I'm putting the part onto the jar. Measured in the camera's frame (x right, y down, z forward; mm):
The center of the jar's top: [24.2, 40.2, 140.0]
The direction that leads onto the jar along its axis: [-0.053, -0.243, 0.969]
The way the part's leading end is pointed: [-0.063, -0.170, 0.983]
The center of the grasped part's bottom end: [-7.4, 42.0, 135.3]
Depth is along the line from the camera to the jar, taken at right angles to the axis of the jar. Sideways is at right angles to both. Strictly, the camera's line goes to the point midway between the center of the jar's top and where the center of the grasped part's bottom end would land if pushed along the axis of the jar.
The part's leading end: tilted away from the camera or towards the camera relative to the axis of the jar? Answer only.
Away
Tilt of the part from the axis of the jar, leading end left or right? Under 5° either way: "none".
none
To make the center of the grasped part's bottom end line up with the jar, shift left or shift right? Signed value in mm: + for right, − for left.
+31.4
